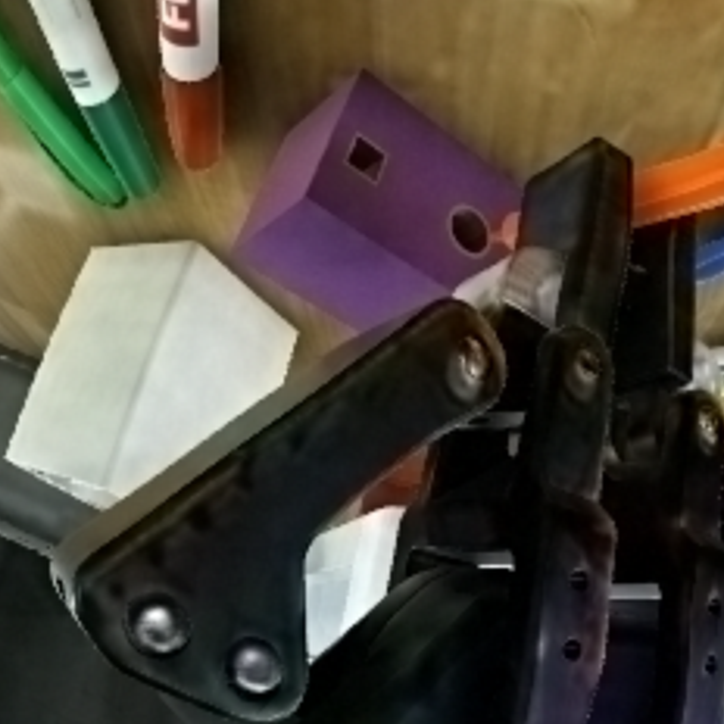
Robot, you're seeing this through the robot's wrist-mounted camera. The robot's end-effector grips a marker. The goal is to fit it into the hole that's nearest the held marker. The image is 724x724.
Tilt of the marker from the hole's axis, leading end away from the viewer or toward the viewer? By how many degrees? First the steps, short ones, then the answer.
If it were straight, the marker would be seen about 47° from end-on
It's seen about 35° from end-on
Its back end leans 47 - 35 = 12° toward the viewer, so its leading end points away from the viewer
Final answer: 12 degrees away
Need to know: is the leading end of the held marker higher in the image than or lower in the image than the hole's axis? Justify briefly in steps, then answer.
Leading end at x=493, y=238, hole at x=470, y=230
Gap along the axis ≈ 8.4 mm
Pushed straight in, it lands at x=469, y=250
Its miss has a component of 17.1 px toward the bottom of the picture
Scale that way ≈ 4.27 px/mm
Offset = 17.1 / 4.27 = 4.0 mm
Final answer: lower
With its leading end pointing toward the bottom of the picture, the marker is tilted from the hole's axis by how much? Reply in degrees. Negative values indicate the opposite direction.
-6
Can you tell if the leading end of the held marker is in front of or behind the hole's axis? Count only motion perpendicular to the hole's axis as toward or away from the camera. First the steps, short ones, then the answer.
Leading end at x=493, y=238, hole at x=470, y=230
Gap along the axis ≈ 8.4 mm
Pushed straight in, it lands at x=469, y=250
Its miss has a component of 9.6 px toward the viewer
Scale that way ≈ 2.97 px/mm
Offset = 9.6 / 2.97 = 3.2 mm
Final answer: in front
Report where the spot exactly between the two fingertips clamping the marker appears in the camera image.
x=612, y=192
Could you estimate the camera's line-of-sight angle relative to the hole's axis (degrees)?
46
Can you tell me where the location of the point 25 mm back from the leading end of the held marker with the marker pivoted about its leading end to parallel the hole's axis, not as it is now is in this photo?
x=573, y=198
